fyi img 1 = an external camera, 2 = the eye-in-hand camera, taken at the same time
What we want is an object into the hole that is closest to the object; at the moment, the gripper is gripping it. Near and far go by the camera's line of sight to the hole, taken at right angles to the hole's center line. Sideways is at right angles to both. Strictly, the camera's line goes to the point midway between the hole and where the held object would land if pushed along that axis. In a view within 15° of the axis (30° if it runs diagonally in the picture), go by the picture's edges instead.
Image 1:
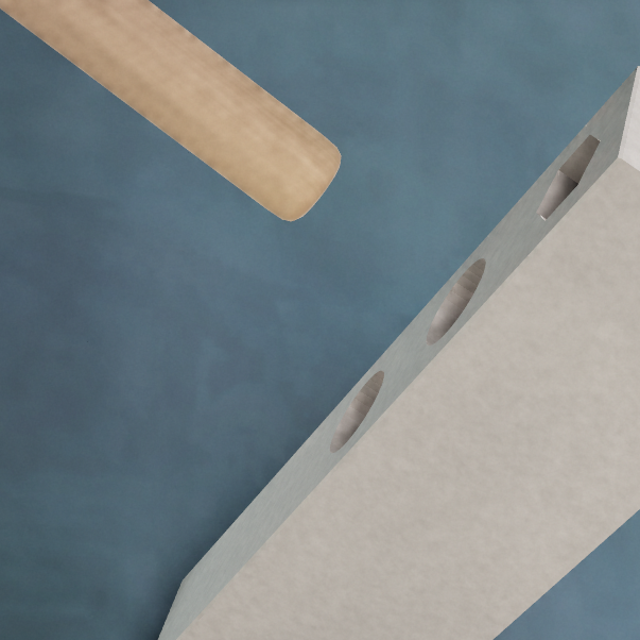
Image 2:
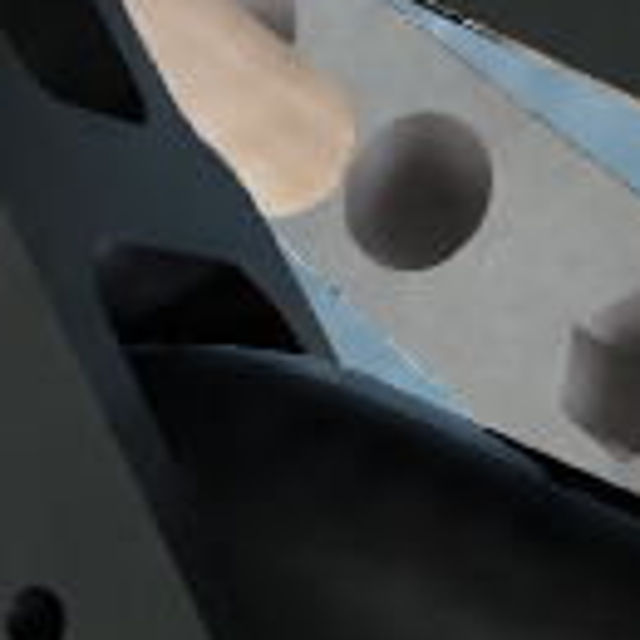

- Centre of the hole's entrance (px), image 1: (455, 301)
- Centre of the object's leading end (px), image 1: (319, 190)
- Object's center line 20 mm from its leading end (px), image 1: (218, 114)
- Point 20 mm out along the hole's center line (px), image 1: (355, 236)
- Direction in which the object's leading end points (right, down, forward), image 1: [0.78, 0.57, 0.25]
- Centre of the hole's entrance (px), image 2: (417, 190)
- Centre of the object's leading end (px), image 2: (291, 146)
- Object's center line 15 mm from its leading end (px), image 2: (217, 96)
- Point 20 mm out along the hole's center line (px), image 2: (322, 126)
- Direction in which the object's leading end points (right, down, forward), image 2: [0.48, 0.44, 0.76]
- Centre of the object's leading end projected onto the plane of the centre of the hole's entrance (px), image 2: (436, 240)
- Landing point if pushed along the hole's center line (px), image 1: (471, 291)
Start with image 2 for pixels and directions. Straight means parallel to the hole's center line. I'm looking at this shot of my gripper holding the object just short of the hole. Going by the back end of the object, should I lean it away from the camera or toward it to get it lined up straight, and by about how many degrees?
Away from the camera, 4°
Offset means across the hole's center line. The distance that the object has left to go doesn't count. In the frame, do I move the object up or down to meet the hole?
up
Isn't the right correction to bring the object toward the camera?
No
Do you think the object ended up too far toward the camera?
Yes
